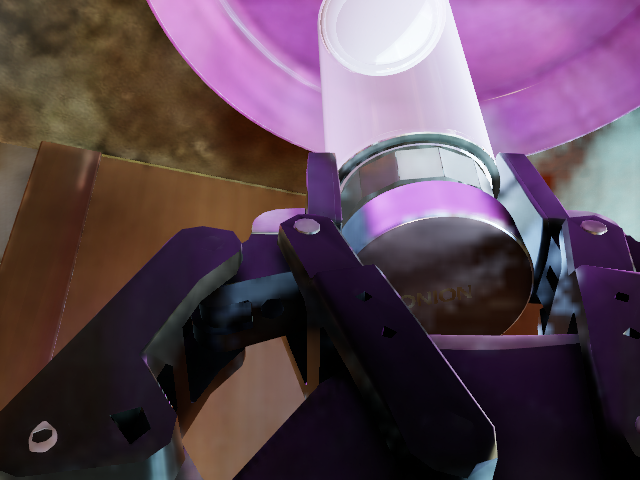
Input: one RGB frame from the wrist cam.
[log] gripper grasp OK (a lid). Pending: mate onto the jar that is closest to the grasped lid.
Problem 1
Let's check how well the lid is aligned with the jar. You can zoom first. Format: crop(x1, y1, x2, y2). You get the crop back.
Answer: crop(280, 110, 600, 430)
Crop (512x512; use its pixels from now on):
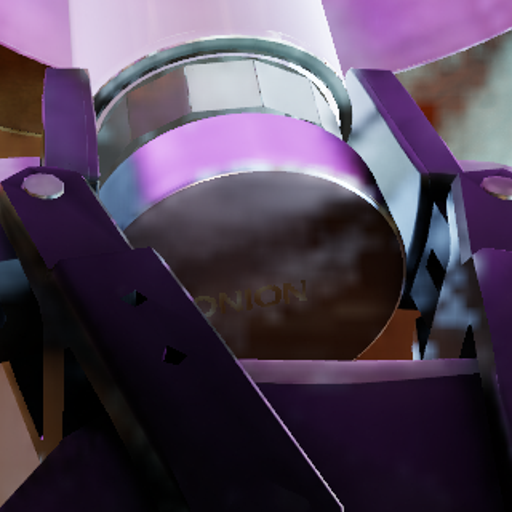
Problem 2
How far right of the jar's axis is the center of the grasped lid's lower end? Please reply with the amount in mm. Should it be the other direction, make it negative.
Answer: 0.1
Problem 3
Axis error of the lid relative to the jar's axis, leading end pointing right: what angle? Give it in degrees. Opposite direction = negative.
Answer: -3
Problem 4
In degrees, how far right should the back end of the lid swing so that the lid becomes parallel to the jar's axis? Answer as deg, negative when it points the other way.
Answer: -3
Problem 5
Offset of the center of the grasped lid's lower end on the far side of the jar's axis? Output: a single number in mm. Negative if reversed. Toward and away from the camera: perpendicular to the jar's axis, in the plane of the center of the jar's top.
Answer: -0.3
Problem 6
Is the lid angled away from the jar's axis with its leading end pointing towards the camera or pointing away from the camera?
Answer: away
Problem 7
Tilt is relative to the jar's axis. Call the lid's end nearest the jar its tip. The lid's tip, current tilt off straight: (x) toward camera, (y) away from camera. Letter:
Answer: y
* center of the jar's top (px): [223, 191]
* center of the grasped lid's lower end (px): [231, 239]
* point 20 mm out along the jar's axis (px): [242, 304]
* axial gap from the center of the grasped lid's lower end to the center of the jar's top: 9.1 mm
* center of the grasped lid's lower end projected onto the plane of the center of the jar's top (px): [223, 190]
